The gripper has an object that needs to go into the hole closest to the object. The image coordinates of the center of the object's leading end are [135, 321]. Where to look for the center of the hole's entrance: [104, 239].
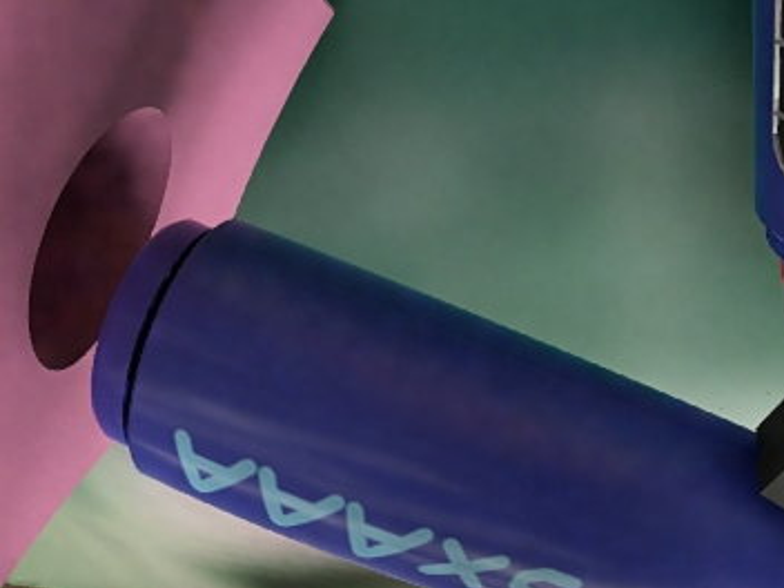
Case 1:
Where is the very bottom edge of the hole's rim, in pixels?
[55, 371]
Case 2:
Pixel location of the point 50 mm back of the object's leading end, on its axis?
[486, 465]
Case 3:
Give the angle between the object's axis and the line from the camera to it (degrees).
70°
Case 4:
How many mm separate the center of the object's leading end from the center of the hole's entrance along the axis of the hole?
9.4 mm
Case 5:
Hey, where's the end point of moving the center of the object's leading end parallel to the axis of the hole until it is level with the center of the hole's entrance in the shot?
[78, 295]
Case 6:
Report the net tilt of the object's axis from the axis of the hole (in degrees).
1°
